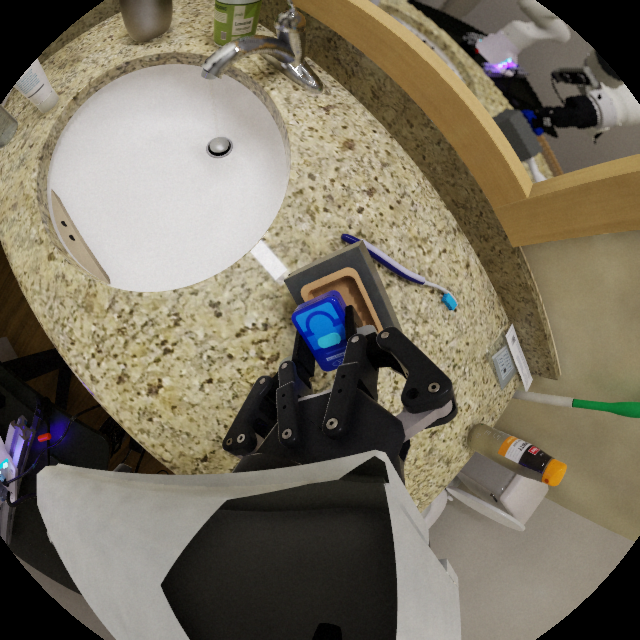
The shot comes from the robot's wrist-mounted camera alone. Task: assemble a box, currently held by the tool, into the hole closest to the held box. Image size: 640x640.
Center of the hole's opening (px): (343, 315)
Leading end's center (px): (332, 327)
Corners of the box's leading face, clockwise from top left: (294, 306), (337, 287), (368, 346), (327, 361)
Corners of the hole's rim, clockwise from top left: (304, 292), (351, 273), (381, 337), (336, 351)
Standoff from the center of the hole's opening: 16.6 mm
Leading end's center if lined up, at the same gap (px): (340, 324)
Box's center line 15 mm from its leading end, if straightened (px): (328, 336)
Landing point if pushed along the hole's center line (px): (336, 318)
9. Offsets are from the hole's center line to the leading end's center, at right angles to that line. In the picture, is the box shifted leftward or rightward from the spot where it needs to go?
It's shifted leftward.
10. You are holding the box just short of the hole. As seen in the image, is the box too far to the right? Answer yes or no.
No
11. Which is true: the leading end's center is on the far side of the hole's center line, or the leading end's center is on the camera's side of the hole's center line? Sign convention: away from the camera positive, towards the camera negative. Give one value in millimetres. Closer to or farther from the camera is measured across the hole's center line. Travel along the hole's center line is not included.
+5.2
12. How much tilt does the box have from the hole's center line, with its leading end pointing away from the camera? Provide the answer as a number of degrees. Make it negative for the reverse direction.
+2
